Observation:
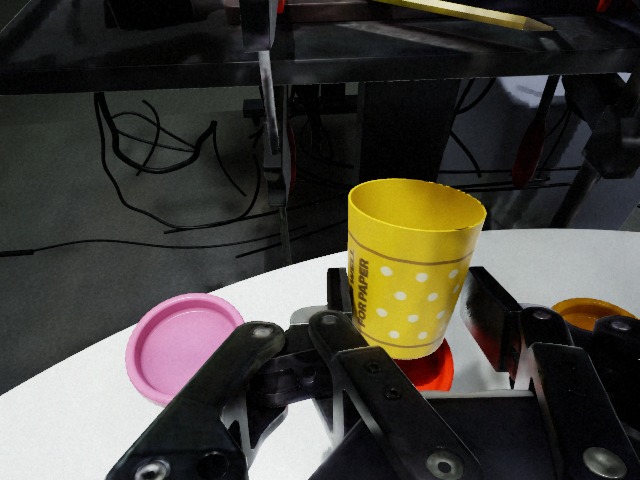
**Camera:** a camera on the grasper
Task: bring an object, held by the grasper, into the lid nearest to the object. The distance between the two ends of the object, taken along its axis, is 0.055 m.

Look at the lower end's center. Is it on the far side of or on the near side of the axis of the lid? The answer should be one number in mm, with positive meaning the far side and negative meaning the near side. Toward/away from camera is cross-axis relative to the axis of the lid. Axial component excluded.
7.3

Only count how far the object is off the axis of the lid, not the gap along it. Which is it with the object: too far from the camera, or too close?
Too far from the camera, 7.3 mm.

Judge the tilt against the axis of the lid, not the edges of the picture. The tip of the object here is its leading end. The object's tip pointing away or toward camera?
toward

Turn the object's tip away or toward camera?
away

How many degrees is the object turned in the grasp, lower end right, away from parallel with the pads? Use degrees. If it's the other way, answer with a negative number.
-4

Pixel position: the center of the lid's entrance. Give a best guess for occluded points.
(390,357)

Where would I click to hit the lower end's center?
(395,329)

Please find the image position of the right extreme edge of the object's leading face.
(442,340)

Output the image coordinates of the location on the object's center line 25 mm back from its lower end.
(403,276)

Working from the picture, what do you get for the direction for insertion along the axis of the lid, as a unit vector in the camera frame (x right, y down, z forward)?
[0.02, 0.65, 0.76]

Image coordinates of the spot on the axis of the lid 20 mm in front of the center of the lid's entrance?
(396,333)

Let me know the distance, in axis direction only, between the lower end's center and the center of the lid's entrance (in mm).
9.9

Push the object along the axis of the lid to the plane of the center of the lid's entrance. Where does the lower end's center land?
(392,341)

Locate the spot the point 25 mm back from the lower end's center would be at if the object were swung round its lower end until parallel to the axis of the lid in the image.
(403,294)

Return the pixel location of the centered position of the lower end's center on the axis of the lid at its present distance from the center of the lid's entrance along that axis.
(393,346)

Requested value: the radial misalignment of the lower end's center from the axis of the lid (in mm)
7.4
